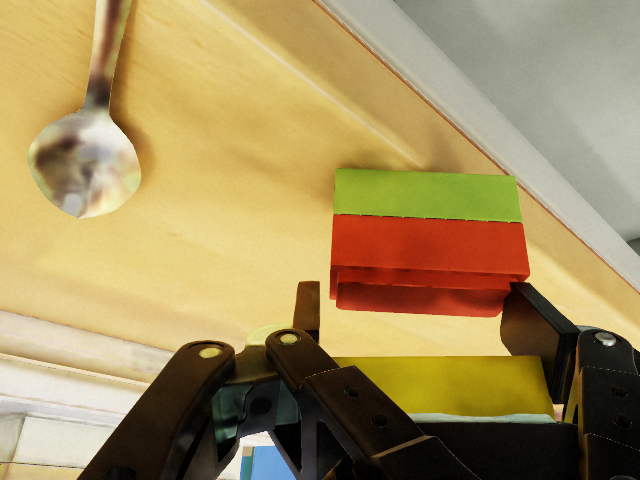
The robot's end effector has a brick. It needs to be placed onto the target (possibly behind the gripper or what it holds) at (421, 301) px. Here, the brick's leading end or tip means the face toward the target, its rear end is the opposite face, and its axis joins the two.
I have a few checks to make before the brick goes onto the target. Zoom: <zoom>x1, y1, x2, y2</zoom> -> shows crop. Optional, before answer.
<zoom>260, 100, 640, 480</zoom>
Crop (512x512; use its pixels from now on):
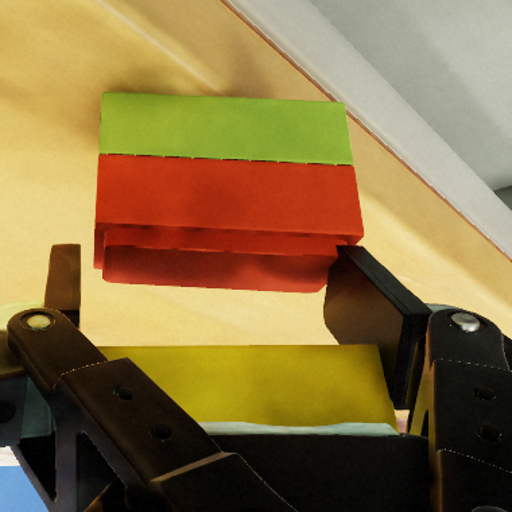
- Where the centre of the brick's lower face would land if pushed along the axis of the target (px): [208, 259]
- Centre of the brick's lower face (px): [212, 363]
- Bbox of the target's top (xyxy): [101, 244, 354, 295]

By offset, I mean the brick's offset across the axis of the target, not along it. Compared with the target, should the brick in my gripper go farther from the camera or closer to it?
It should go farther from the camera.

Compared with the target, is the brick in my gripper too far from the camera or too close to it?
It's too close to the camera.
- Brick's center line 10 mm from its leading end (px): [217, 409]

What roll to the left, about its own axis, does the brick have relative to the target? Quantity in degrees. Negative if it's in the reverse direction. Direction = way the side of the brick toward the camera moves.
-1

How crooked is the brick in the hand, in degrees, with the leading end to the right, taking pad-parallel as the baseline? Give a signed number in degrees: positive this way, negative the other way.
-1
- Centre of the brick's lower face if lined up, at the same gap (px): [222, 372]

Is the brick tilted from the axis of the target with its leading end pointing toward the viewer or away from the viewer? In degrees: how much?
0°
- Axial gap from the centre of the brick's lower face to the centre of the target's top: 25.2 mm

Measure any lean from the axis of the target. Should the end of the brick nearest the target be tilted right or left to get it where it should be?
right

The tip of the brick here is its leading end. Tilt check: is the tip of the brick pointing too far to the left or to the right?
left

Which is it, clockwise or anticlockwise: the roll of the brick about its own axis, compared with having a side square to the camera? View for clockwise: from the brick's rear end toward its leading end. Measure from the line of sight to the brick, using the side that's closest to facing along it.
Clockwise
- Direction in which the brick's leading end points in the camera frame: [-0.01, -0.88, 0.48]
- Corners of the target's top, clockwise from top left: [103, 244], [354, 258], [318, 295], [101, 283]
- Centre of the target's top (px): [218, 271]
